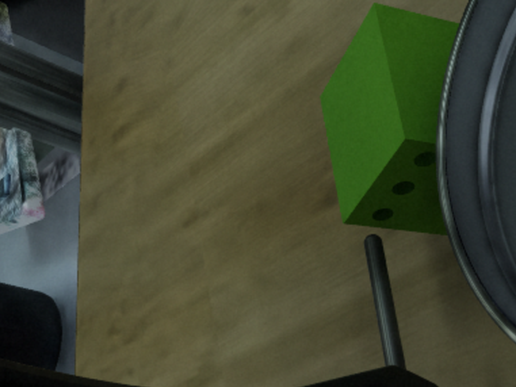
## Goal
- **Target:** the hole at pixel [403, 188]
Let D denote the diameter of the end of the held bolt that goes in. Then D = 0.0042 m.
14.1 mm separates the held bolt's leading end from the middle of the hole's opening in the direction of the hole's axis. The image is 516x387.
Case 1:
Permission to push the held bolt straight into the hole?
No. Move the held bolt 9.6 mm right and 3.9 mm farther from the camera. Then slide it straight in.
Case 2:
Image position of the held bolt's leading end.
x=372, y=237
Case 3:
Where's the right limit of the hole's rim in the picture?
x=414, y=185
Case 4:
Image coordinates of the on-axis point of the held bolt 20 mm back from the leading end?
x=386, y=314
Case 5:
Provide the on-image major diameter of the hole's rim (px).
23
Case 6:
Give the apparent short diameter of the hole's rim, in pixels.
13
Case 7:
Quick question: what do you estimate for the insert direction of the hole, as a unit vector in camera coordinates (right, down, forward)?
[-0.17, -0.88, 0.44]
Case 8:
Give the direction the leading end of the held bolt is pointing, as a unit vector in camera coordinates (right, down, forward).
[-0.16, -0.89, 0.43]
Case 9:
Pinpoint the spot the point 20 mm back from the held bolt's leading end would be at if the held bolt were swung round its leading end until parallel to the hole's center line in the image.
x=387, y=314
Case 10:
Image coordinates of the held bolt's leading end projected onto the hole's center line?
x=414, y=237
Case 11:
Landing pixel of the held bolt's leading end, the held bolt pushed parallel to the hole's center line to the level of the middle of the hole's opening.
x=362, y=187
